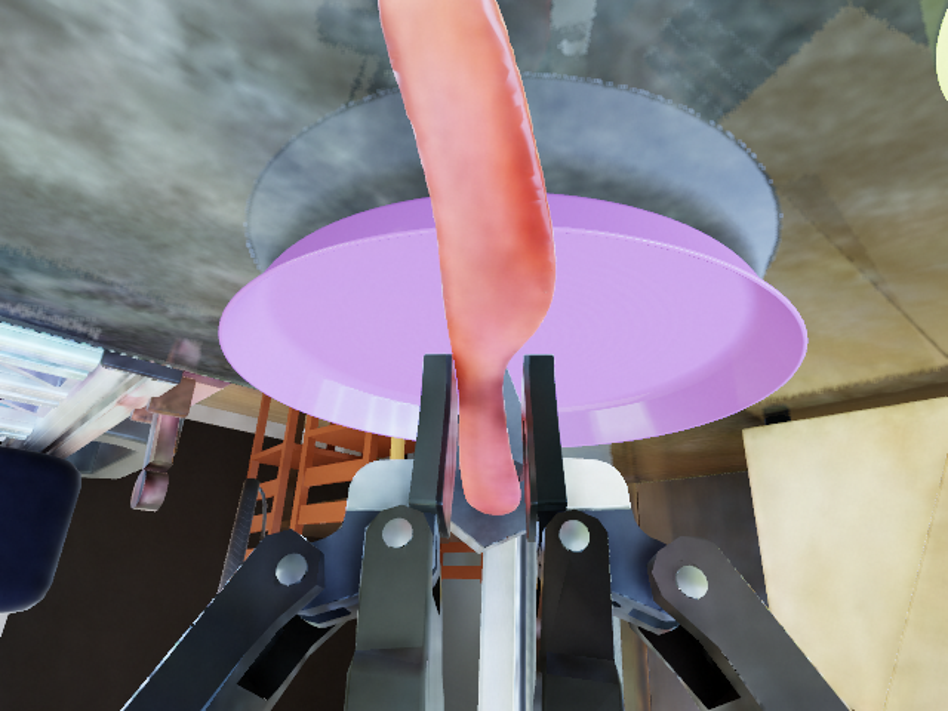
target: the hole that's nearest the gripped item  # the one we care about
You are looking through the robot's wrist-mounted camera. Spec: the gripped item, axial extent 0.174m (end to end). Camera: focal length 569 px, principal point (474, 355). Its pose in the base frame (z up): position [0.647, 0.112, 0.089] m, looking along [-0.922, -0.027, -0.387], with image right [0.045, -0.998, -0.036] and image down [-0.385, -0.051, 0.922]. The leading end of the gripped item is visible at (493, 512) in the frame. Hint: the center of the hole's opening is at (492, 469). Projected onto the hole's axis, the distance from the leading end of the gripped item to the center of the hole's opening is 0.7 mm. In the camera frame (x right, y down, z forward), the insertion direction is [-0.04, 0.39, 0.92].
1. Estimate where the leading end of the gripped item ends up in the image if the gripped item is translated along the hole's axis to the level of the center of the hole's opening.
(493, 512)
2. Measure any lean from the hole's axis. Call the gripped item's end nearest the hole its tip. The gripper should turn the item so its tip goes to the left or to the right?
So the tip goes to the left.
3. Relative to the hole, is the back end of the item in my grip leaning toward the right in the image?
No
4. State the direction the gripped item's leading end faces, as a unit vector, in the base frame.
[-0.96, -0.09, 0.24]
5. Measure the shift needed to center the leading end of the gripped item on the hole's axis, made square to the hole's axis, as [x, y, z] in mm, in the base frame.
[0.0, 0.7, -15.6]
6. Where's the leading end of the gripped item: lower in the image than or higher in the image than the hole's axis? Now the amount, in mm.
lower, 15.6 mm
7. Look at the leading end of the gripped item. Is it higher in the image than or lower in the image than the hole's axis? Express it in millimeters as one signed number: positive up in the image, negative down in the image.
-15.6
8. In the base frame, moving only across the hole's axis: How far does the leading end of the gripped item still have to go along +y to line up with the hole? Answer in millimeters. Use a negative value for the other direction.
0.7
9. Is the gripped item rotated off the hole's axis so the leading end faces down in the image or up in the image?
down
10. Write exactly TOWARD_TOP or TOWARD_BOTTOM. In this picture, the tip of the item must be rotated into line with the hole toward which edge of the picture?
TOWARD_TOP
